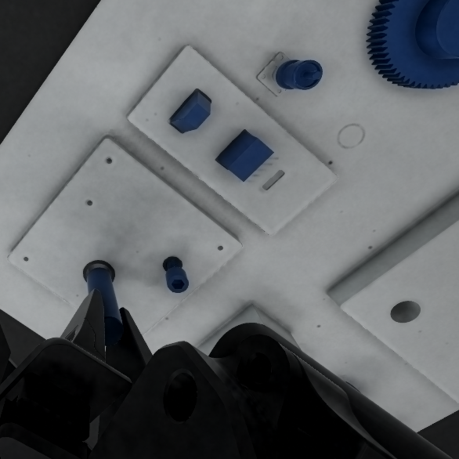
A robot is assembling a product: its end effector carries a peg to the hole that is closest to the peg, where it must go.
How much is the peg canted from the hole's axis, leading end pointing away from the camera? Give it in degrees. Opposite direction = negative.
10.2
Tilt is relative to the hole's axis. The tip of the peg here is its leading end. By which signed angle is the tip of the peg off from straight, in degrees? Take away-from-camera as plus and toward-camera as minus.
+10.2°
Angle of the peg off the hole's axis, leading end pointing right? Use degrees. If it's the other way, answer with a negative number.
-8.8
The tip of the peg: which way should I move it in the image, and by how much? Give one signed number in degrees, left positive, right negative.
-8.8°
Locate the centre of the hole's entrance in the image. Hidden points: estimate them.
[98, 274]
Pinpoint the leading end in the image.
[98, 278]
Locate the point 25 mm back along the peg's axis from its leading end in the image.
[102, 301]
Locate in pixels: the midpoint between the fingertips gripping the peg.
[102, 304]
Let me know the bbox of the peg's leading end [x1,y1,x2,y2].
[86, 267, 110, 289]
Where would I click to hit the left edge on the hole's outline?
[86, 272]
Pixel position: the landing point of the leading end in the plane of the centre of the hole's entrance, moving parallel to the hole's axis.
[99, 274]
